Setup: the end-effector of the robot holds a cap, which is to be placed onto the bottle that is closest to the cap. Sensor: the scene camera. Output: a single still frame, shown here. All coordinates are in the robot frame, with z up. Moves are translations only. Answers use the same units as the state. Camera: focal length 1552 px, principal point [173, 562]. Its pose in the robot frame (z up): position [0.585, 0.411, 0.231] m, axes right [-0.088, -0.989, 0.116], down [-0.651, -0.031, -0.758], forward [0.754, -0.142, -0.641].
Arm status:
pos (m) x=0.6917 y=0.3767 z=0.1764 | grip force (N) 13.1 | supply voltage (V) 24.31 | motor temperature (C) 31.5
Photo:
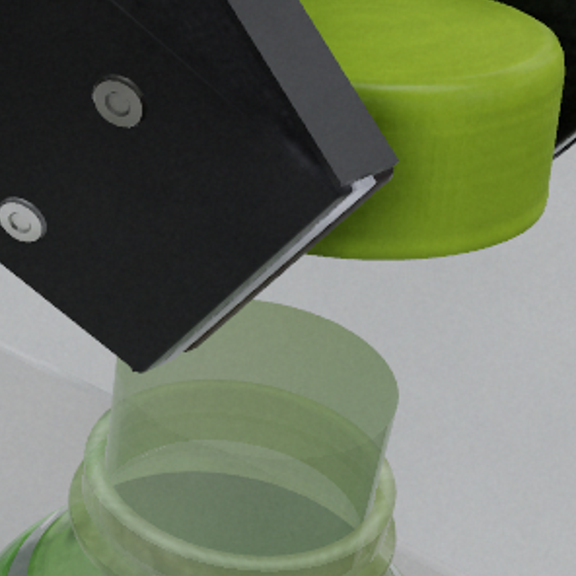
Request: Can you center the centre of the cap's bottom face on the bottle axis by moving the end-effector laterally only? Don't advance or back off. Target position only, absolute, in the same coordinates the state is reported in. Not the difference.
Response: x=0.6963 y=0.3806 z=0.1764
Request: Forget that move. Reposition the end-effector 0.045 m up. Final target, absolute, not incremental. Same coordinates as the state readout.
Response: x=0.6917 y=0.3767 z=0.2214
